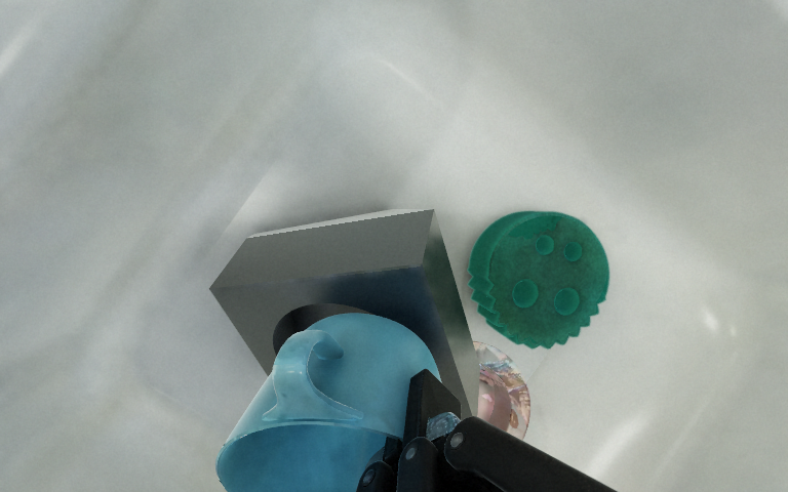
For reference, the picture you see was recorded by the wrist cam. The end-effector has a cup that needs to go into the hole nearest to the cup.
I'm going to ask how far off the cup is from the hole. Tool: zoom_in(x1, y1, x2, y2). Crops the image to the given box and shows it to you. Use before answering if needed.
zoom_in(200, 82, 610, 492)
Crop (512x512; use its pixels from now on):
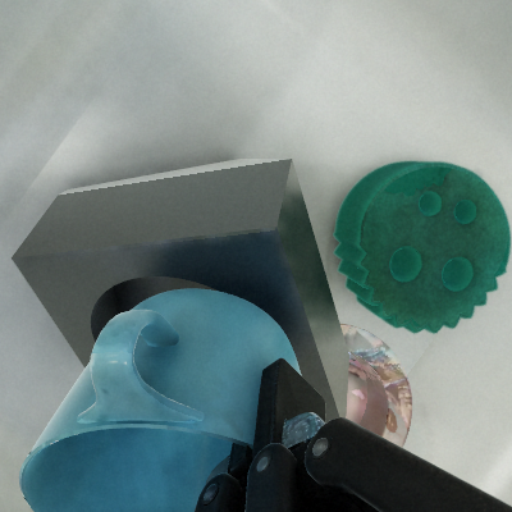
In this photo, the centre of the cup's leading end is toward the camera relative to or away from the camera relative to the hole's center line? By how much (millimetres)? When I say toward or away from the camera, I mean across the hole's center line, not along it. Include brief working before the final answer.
Leading end at [206, 343], hole at [181, 346]
Gap along the axis ≈ 10.6 mm
Pushed straight in, it lands at [212, 322]
Its miss has a component of 31.7 px toward the camera
Scale that way ≈ 1.52 px/mm
Offset = 31.7 / 1.52 = 20.9 mm
=> 20.9 mm toward
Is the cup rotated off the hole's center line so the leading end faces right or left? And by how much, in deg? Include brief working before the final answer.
Leading end at [206, 343]
50 mm back along its center line: [184, 465]
If it were straight, that would be at [171, 461]
The difference has a component of 13.6 px right
At about 3.05 px/mm, that's 13.6 / 3.05 = 4.5 mm
Its back end leans asin(4.5 / 50) = 5° that way, so its leading end points left
=> 5° left
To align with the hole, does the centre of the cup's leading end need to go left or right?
left
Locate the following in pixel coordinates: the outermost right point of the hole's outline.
[272, 375]
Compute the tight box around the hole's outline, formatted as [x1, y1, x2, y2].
[90, 276, 275, 404]
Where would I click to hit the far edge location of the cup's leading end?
[191, 388]
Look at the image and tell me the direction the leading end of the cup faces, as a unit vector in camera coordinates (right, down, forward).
[0.10, -0.62, 0.78]
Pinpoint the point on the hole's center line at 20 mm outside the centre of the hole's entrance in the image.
[168, 385]
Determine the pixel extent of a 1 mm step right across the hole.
2.3
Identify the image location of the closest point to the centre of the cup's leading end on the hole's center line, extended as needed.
[175, 366]
